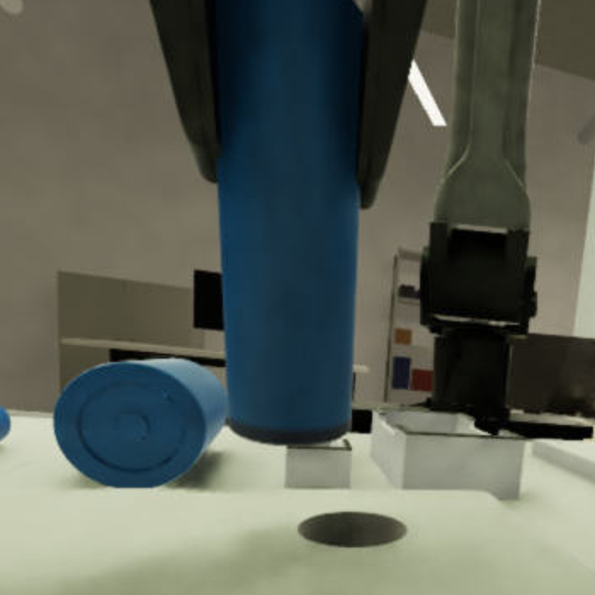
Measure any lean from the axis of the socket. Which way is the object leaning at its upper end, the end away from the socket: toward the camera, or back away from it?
Toward the camera
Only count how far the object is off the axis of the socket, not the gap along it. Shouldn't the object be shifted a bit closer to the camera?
No
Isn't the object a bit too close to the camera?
Yes
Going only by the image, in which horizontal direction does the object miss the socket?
Leftward
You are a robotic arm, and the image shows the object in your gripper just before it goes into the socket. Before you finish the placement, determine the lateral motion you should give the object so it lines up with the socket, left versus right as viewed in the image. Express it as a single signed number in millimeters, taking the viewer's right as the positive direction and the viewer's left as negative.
+9.7 mm
